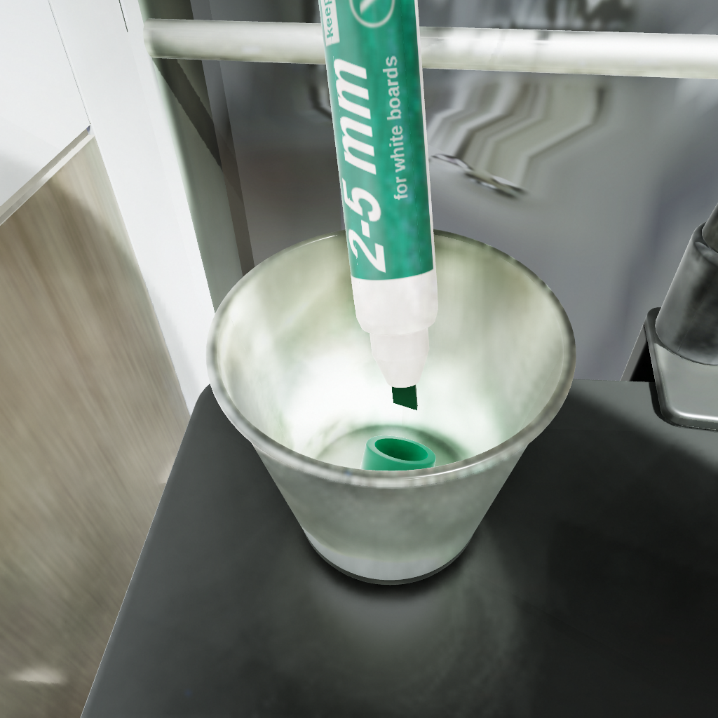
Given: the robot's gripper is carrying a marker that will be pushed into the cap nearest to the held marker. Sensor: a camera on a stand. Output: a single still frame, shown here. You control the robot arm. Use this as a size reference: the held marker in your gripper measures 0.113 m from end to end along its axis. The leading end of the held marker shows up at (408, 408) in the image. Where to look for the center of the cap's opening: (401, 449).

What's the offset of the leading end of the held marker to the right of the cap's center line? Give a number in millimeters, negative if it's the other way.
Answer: -0.3

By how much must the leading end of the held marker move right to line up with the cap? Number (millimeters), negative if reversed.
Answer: 0.3

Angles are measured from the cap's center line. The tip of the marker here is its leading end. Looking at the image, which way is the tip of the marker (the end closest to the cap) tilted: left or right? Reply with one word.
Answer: right

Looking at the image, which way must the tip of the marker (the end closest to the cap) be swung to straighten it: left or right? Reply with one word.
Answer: left

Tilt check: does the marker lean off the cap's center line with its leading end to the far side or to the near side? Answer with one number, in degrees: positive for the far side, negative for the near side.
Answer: 11

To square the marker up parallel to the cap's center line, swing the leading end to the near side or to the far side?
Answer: Near side

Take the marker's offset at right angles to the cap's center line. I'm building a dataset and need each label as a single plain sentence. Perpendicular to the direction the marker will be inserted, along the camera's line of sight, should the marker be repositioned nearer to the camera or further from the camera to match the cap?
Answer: It should be repositioned further from the camera.

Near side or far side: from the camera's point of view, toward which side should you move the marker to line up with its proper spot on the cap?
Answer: Far side

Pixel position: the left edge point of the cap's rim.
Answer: (374, 443)

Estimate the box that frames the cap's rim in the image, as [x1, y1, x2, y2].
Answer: [374, 438, 427, 460]

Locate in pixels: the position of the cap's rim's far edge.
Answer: (403, 440)

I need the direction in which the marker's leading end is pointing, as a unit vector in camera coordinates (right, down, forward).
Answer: [0.11, 0.93, 0.36]

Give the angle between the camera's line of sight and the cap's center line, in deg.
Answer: 69°

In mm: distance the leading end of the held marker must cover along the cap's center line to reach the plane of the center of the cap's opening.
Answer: 11.4 mm

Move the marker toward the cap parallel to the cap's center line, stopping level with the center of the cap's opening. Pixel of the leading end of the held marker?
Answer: (398, 456)

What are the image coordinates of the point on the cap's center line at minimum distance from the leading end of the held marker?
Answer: (411, 402)

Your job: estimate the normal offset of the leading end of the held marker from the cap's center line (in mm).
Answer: 4.8 mm
